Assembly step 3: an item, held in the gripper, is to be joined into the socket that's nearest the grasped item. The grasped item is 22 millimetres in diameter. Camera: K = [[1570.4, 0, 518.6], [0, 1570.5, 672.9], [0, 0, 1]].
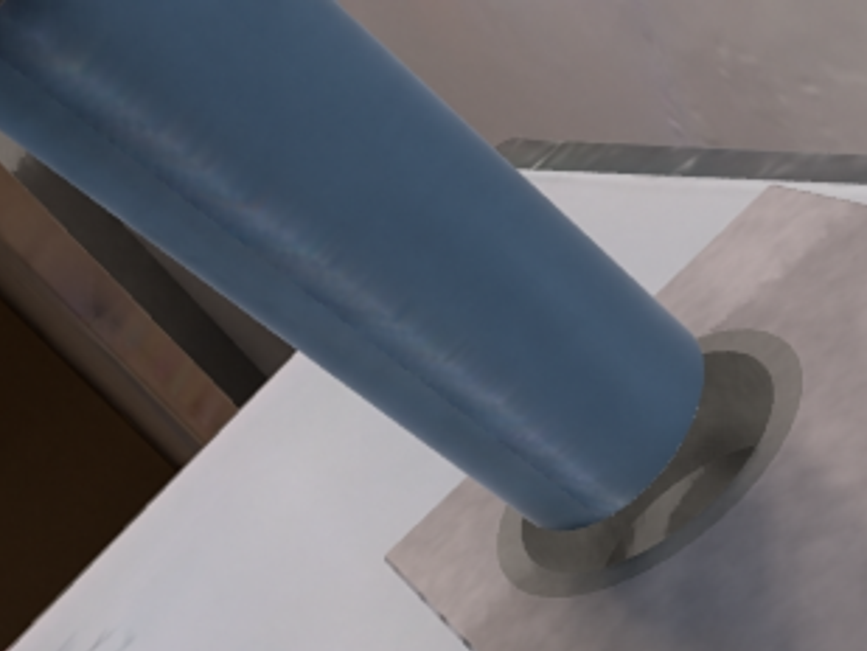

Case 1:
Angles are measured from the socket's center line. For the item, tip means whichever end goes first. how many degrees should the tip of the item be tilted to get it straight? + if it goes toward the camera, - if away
+8°
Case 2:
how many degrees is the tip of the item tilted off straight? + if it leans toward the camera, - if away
-8°
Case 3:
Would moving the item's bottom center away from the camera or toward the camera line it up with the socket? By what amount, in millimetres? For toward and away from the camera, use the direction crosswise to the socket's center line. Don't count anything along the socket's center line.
Away, 0.8 mm
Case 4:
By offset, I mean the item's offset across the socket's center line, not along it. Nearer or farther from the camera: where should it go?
farther
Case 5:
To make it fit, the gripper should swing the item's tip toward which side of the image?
Left
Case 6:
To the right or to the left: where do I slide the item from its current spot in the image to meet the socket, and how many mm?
To the right, 0.6 mm
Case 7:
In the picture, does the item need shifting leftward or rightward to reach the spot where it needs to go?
It needs shifting rightward.
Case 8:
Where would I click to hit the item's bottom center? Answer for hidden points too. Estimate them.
(607, 425)
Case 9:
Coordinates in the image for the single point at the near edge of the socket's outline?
(691, 520)
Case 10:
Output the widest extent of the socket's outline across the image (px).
302 px
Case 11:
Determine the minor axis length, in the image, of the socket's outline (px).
145 px
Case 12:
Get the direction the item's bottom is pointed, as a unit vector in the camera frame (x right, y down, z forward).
[0.67, 0.43, 0.61]
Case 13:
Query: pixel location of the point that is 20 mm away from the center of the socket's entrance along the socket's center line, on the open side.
(514, 297)
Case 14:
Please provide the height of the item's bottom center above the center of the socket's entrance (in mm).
5.4 mm
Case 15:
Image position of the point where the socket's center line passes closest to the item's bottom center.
(609, 417)
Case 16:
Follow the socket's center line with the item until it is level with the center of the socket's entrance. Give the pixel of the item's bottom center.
(639, 466)
